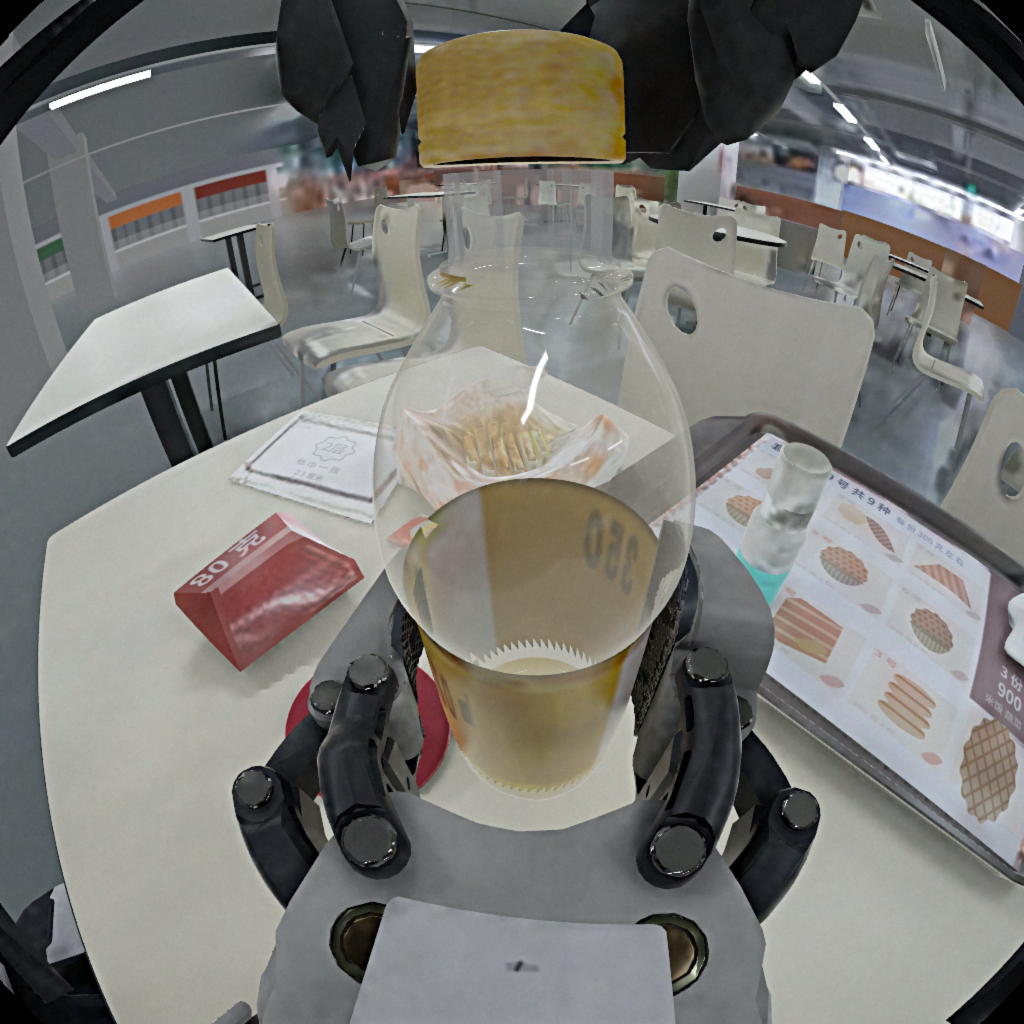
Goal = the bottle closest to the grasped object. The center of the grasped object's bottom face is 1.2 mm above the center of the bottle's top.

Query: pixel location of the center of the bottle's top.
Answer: x=527, y=168
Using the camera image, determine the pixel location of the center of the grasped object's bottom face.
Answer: x=522, y=161
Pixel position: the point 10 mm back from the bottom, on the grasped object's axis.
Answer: x=520, y=97
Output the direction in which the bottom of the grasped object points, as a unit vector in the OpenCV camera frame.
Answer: [0.04, 0.77, 0.64]
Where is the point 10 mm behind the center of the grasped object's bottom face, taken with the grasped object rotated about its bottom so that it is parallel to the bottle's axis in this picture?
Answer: x=521, y=97
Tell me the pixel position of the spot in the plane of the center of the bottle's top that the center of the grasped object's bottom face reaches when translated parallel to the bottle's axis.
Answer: x=522, y=168
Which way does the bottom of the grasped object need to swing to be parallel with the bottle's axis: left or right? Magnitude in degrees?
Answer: 1° left
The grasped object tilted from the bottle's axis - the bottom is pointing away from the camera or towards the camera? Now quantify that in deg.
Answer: 2° towards
